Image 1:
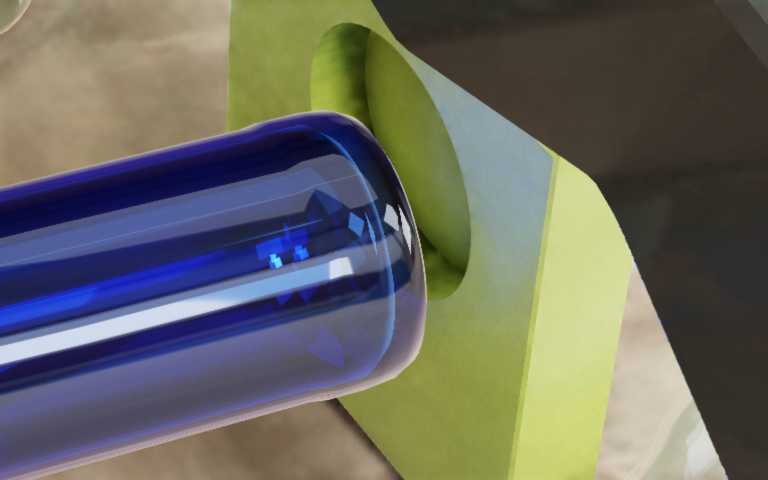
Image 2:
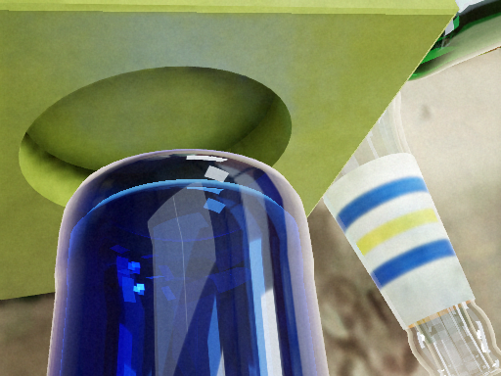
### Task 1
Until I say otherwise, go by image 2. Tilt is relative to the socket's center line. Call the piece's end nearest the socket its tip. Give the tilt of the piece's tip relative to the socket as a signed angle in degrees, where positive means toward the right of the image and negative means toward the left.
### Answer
+8°

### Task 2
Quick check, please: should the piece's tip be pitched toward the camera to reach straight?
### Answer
Yes

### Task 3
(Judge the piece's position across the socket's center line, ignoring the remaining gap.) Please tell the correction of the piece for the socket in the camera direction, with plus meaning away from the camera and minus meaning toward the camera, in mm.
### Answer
-15.8 mm

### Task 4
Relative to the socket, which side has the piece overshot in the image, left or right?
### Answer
Right

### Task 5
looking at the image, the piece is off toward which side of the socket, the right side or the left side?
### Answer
the right side
